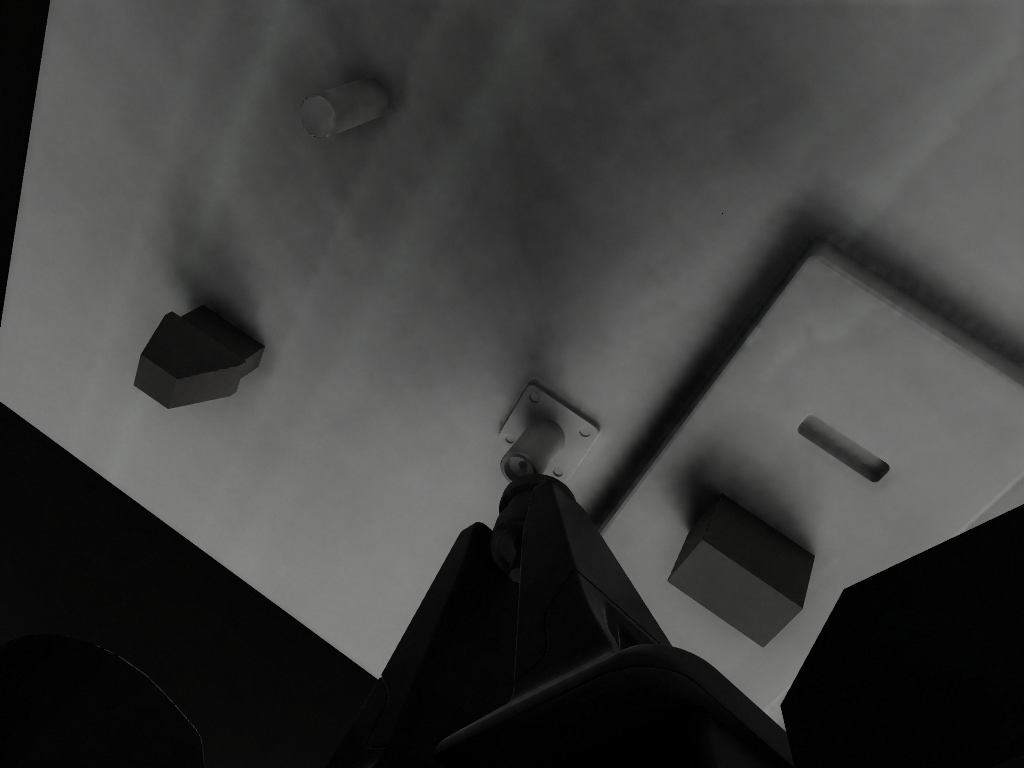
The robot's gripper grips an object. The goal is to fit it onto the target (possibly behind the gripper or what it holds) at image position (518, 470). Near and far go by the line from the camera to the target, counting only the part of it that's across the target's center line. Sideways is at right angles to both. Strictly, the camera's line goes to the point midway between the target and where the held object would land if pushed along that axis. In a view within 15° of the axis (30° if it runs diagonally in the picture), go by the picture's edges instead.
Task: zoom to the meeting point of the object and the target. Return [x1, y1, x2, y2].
[420, 400, 650, 630]
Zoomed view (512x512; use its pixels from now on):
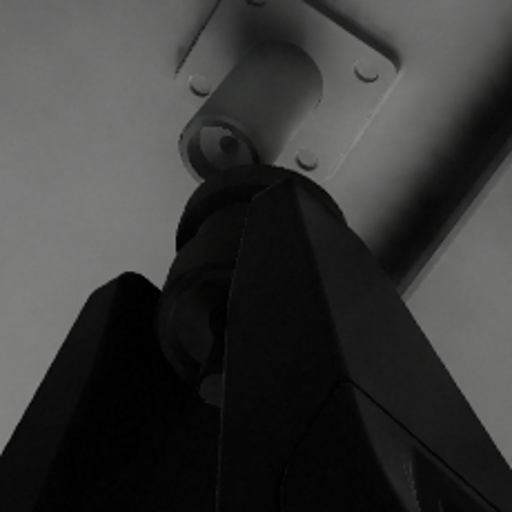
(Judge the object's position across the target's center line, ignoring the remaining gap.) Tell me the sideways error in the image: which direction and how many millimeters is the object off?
Right, 7.2 mm
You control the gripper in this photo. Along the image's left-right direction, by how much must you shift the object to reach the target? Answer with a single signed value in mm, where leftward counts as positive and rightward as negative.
+7.2 mm
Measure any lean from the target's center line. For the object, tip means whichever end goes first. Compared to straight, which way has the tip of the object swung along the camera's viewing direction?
Away from the camera
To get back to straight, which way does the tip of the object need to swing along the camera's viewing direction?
Toward the camera
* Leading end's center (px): (266, 234)
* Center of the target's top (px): (219, 157)
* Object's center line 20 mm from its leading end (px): (224, 373)
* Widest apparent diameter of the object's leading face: 172 px
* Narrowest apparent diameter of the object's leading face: 143 px
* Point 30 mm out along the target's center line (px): (69, 352)
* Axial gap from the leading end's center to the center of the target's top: 5.4 mm
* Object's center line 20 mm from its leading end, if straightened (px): (172, 369)
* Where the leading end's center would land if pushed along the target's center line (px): (288, 202)
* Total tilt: 12 degrees
